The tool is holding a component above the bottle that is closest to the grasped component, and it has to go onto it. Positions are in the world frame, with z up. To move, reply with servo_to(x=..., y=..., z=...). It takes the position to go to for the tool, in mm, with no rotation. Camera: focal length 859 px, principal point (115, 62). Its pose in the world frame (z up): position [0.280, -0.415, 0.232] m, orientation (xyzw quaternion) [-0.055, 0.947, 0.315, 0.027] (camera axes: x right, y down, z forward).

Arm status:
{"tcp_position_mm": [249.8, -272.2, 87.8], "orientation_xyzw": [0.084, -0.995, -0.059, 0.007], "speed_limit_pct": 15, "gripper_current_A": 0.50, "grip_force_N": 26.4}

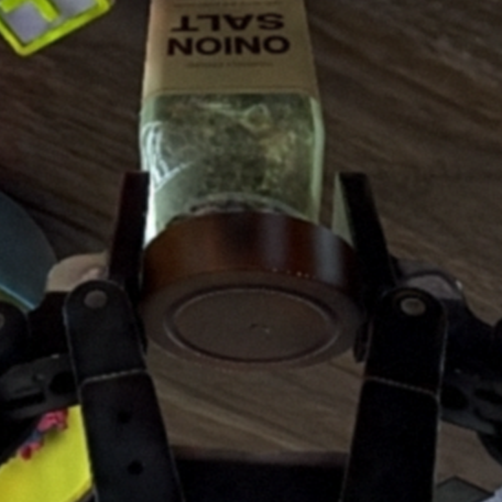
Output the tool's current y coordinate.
-272.2
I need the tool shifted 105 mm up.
servo_to(x=249.8, y=-272.2, z=192.8)
